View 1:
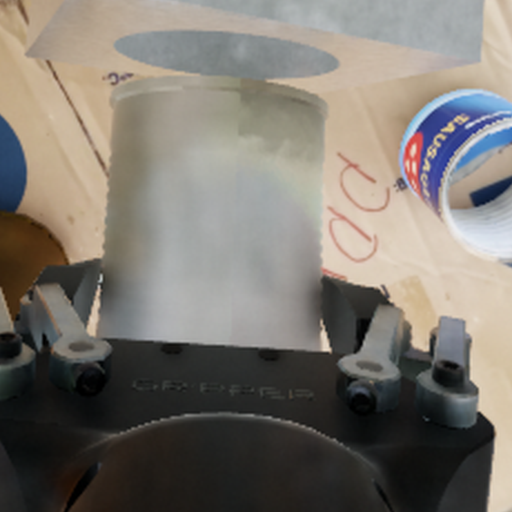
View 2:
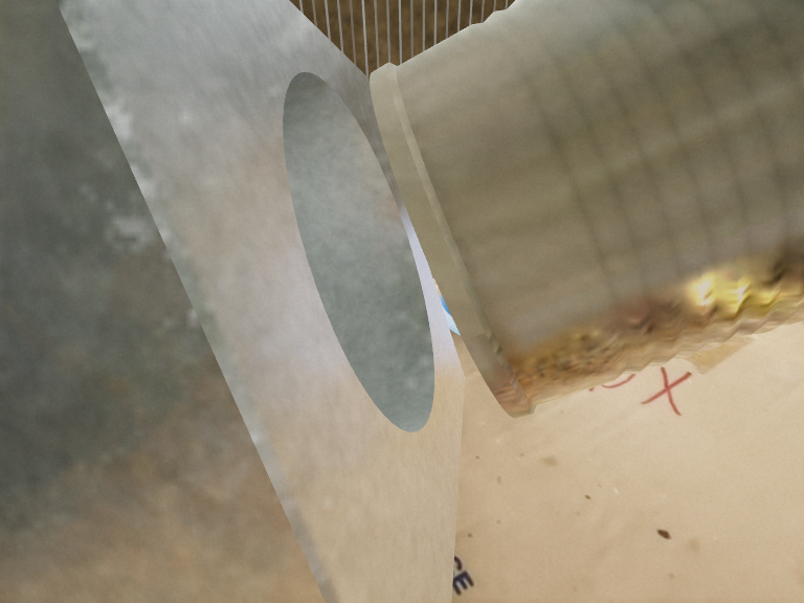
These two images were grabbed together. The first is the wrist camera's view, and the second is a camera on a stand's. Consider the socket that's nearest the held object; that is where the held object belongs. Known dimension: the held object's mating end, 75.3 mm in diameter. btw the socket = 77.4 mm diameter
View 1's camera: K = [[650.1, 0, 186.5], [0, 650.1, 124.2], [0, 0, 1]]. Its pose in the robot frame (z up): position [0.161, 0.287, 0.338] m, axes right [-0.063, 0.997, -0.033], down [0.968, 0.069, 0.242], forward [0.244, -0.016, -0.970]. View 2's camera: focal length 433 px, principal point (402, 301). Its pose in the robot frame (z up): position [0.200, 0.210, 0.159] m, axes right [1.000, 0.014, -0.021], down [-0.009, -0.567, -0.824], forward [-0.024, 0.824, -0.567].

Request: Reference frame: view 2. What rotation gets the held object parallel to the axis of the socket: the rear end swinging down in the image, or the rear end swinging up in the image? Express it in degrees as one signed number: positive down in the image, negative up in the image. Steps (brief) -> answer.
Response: Leading end at (453, 245)
50 mm back along its center line: (704, 137)
If it were straight, that would be at (709, 165)
The difference has a component of 28.1 px up in the image
At about 5.43 px/mm, that's 28.1 / 5.43 = 5.2 mm
Its rear end leans asin(5.2 / 50) = 6° that way, so its leading end points down in the image
Answer: 6
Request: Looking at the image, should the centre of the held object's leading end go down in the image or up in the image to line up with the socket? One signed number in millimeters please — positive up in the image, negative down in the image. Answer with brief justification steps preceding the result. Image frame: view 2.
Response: Leading end at (453, 245), socket at (380, 253)
Gap along the axis ≈ 16.0 mm
Pushed straight in, it lands at (385, 266)
Its miss has a component of 14.2 px down in the image
Scale that way ≈ 4.52 px/mm
Offset = 14.2 / 4.52 = 3.1 mm
Answer: 3.1
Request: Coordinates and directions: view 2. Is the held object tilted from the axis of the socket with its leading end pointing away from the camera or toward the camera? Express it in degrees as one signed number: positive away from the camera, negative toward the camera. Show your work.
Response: If it were straight, the held object would be seen about 85° from end-on
It's seen about 84° from end-on
Its rear end leans 85 - 84 = 1° toward the camera, so its leading end points away from the camera
Answer: 1
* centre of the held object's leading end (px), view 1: (218, 104)
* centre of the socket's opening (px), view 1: (225, 58)
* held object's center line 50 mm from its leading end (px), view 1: (209, 249)
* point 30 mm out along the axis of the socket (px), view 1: (217, 144)
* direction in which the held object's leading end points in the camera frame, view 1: [0.07, -0.98, 0.20]
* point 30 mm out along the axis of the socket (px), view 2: (514, 210)
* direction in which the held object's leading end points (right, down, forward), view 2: [-0.89, 0.36, 0.27]
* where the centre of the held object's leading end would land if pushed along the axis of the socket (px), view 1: (222, 59)
